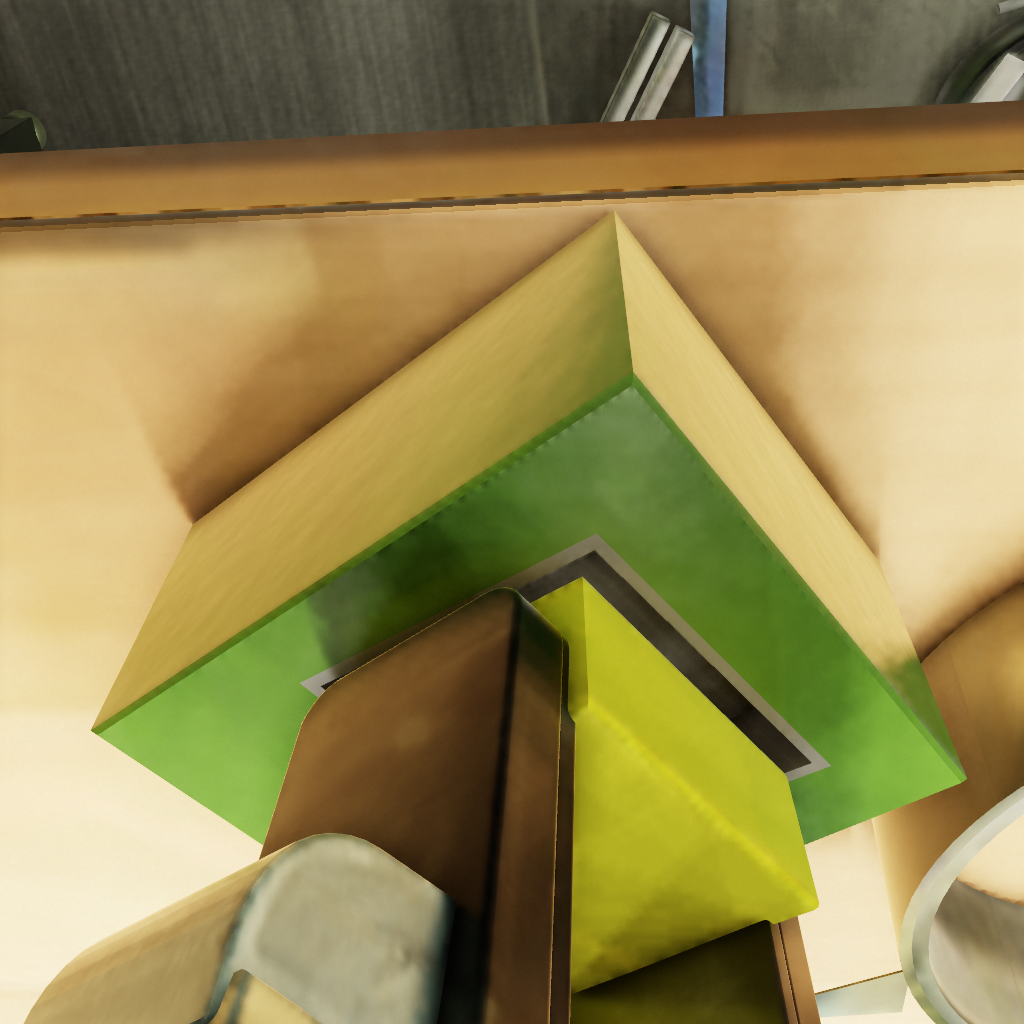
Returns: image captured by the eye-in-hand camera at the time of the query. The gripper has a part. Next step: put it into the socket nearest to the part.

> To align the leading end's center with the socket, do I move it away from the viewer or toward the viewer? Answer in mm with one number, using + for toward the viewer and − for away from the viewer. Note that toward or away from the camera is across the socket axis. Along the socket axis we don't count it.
-0.1

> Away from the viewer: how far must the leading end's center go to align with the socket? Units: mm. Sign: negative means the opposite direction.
0.1
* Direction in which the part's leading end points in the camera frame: [0.03, -0.56, 0.83]
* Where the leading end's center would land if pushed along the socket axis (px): (563, 724)
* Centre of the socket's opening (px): (570, 725)

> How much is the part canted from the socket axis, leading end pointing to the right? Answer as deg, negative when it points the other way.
-0.8
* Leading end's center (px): (564, 734)
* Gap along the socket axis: 1.2 mm

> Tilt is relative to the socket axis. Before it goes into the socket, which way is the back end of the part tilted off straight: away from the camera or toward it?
The back end is tilted 2.1° toward the camera.

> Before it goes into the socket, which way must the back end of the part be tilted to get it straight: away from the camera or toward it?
The back end must be tilted 2.1° away from the camera.
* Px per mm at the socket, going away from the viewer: 7.5
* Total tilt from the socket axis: 2.2 degrees
